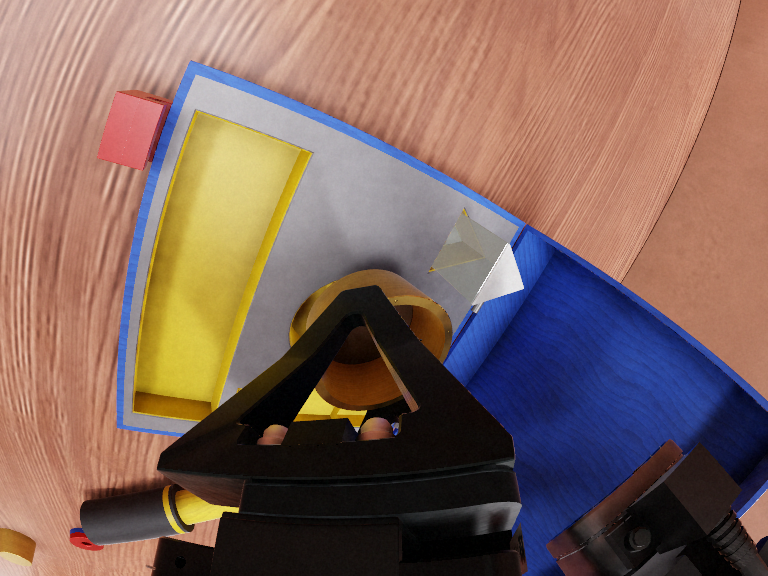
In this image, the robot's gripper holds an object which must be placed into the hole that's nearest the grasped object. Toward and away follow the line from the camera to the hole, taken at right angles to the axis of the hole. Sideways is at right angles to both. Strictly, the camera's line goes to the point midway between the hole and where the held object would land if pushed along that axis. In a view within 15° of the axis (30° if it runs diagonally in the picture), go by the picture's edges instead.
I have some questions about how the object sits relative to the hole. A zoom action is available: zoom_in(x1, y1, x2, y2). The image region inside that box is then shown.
zoom_in(230, 130, 560, 460)
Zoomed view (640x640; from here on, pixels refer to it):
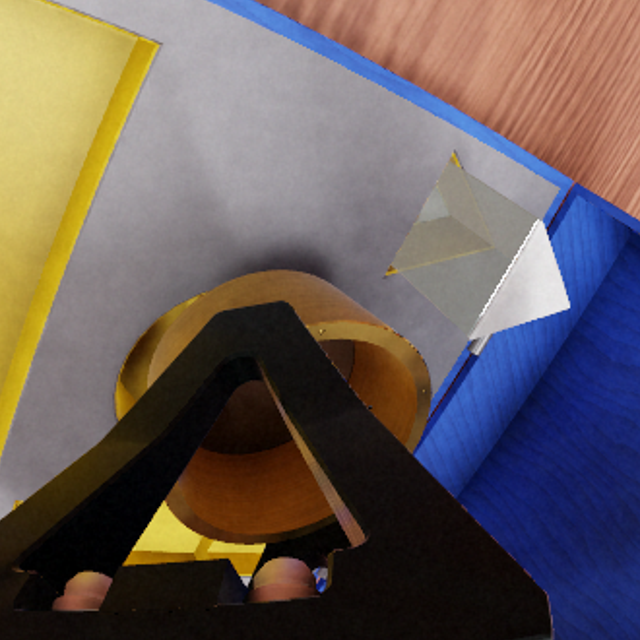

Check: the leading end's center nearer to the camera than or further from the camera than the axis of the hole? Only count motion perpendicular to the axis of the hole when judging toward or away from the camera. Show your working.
Leading end at (257, 368), hole at (228, 386)
Gap along the axis ≈ 17.6 mm
Pushed straight in, it lands at (231, 326)
Its miss has a component of 50.4 px nearer to the camera
Scale that way ≈ 3.06 px/mm
Offset = 50.4 / 3.06 = 16.5 mm
Answer: nearer

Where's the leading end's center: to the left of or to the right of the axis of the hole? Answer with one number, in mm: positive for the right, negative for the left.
8.1
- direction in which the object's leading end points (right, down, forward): [-0.38, -0.52, 0.76]
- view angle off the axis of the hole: 43 degrees
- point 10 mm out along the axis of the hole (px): (242, 410)
